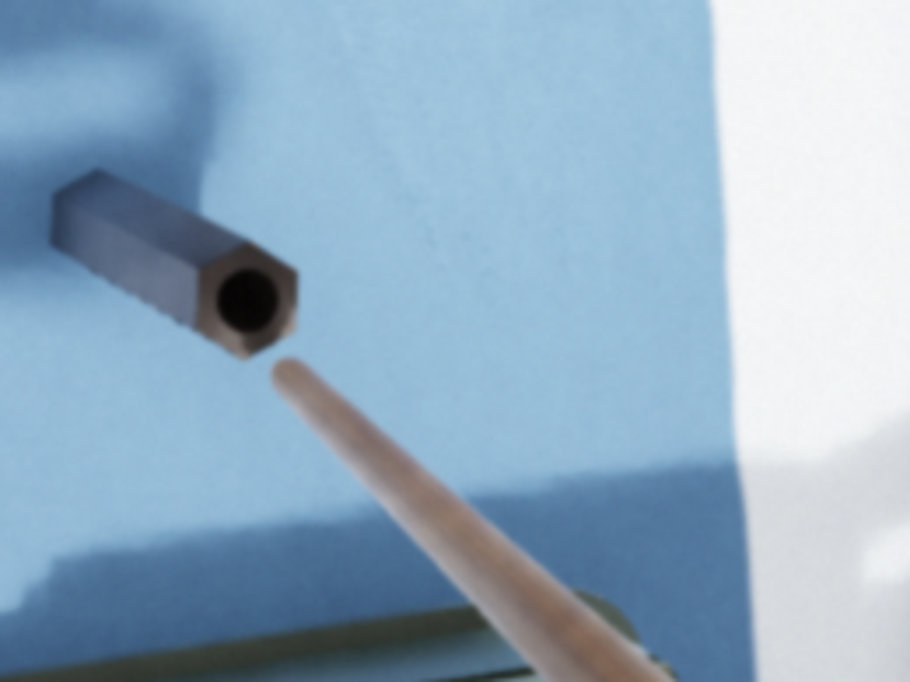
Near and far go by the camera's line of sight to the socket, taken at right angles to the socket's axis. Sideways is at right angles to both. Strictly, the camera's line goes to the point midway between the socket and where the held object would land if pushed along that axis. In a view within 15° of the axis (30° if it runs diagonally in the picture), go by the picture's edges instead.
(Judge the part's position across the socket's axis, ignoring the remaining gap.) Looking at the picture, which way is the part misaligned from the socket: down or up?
Down
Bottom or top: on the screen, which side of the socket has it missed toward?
bottom
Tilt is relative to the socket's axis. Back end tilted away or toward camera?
toward
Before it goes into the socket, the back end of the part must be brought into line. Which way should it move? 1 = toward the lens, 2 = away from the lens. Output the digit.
2
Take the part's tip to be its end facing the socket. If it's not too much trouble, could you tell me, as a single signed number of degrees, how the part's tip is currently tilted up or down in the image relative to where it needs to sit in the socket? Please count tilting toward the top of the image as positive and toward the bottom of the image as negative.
+4.0°
